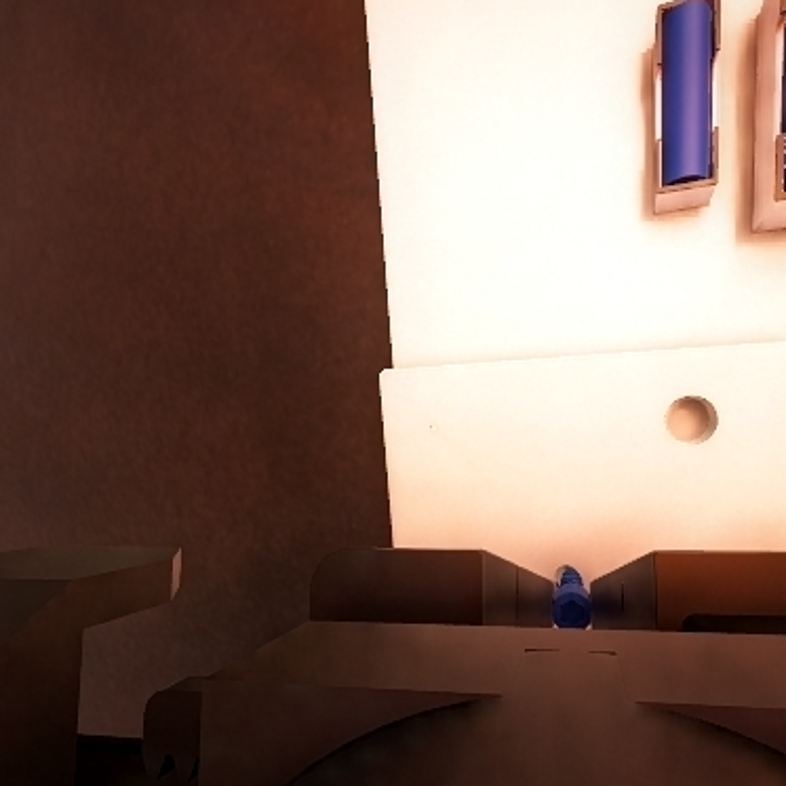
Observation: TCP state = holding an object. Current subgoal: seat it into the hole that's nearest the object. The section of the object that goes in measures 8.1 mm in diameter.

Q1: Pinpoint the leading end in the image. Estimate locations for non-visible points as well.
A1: (571, 580)
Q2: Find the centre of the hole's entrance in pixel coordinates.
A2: (566, 577)
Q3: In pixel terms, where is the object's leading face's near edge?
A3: (574, 570)
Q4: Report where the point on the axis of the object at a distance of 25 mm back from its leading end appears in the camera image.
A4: (571, 608)
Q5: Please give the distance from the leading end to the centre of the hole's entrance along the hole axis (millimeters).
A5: 2 mm
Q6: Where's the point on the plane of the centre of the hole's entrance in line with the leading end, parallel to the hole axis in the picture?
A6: (572, 577)
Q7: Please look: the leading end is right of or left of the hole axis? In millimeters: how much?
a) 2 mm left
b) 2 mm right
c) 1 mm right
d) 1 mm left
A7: b
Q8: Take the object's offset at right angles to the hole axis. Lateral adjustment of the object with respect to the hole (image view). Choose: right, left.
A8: Left
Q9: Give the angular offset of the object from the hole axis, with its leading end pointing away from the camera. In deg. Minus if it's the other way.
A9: +9
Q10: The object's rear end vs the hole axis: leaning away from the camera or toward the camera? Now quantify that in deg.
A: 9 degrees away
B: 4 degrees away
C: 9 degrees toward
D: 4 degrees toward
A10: C
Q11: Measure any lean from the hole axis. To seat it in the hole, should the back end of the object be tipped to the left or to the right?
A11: left
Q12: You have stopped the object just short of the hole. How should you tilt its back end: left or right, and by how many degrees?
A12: Left, 6°
